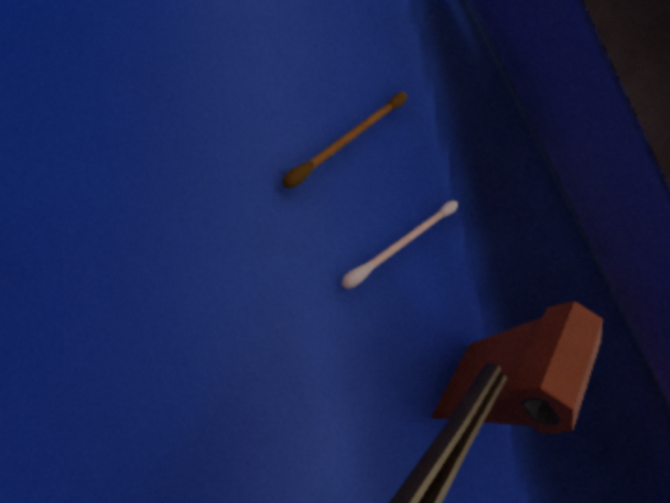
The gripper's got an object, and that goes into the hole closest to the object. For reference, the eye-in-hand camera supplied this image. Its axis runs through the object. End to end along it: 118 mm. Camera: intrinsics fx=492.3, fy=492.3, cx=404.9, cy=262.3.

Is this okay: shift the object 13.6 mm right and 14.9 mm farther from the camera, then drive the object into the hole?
Not yet. Swing the object's tail end 4° right, pivoting on its leading end. Then make that move, and slide it straight in.
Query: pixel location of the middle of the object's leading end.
(495, 372)
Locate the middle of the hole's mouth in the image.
(540, 411)
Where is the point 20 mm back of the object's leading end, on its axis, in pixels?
(456, 437)
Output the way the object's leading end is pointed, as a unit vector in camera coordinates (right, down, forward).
[0.54, -0.55, 0.64]
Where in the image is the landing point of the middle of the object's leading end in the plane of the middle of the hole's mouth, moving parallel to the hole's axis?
(503, 355)
